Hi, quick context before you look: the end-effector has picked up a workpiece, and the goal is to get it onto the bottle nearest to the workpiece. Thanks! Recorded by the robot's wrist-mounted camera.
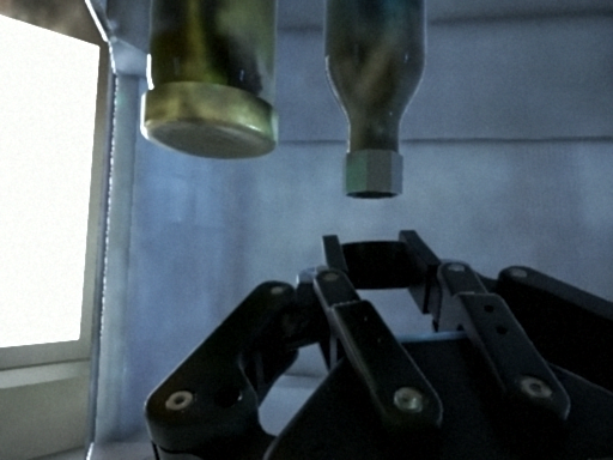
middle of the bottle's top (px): (371, 195)
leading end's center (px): (371, 243)
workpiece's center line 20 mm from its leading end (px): (374, 289)
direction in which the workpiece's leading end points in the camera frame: [-0.03, -0.99, 0.13]
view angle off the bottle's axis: 82°
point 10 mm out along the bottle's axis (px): (371, 218)
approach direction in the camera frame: [0.02, -1.00, 0.05]
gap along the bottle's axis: 20.6 mm
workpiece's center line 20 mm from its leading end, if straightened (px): (371, 288)
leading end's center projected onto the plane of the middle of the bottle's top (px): (372, 197)
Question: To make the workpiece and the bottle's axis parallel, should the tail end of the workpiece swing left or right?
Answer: left
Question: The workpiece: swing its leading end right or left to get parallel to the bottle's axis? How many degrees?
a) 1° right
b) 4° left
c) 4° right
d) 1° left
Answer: c
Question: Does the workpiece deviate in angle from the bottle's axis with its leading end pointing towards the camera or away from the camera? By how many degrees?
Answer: away, 4°
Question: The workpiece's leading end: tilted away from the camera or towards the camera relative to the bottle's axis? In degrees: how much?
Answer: away, 4°
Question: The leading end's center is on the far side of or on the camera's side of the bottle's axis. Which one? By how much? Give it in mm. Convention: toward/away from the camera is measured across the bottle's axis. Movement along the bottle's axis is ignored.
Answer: Can't tell exactly from this view: probably between 3.0 mm to the camera's side and 12.0 mm to the far side. A closer look or another angle would help.
